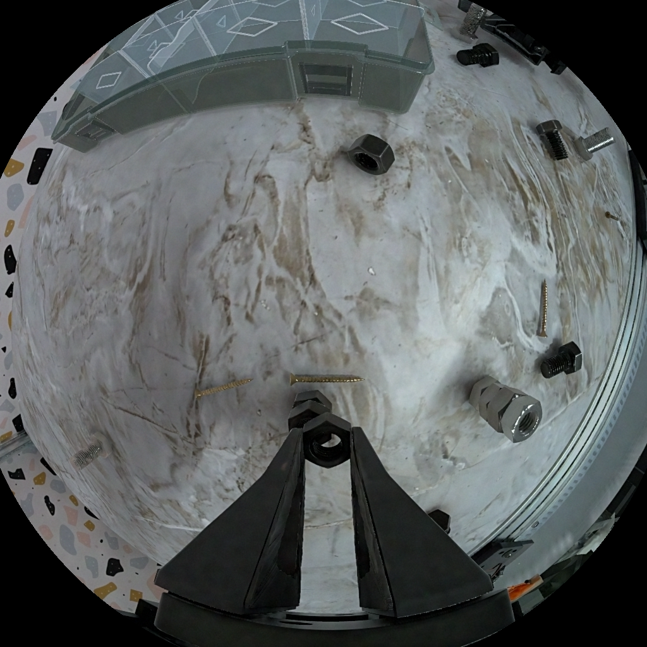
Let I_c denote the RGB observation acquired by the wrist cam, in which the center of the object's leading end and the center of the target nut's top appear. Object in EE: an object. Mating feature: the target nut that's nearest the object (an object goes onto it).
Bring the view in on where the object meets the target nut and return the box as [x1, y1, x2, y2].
[240, 340, 400, 500]
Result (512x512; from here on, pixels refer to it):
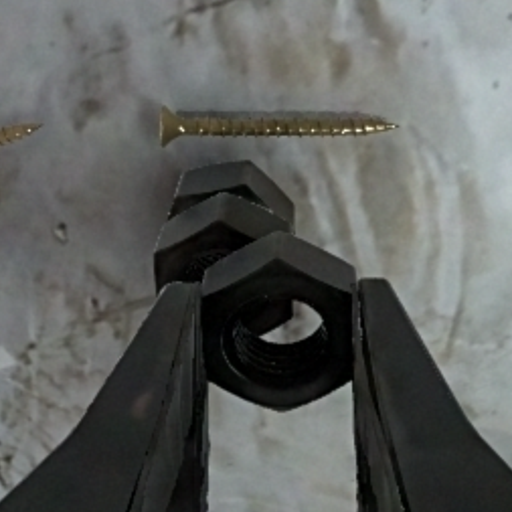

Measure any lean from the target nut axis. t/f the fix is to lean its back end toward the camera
false

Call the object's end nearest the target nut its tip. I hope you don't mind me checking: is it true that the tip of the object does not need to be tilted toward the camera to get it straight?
No

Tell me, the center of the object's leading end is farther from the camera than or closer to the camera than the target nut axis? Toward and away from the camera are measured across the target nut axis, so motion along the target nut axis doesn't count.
Closer

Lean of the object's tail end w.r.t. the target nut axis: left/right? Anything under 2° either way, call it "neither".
neither

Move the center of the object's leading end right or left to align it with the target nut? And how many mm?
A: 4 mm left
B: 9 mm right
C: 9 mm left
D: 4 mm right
C

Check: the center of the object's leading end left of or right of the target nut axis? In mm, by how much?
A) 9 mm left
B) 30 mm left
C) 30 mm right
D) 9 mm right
D

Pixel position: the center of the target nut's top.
[222, 290]

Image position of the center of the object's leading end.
[281, 303]

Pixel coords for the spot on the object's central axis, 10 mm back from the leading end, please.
[279, 336]

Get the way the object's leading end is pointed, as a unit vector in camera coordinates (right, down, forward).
[0.04, -0.01, 1.00]

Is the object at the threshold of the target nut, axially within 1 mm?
No

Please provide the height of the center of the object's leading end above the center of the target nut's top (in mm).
6 mm

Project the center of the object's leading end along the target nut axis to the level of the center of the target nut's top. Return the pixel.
[282, 282]

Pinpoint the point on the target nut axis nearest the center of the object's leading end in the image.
[219, 311]
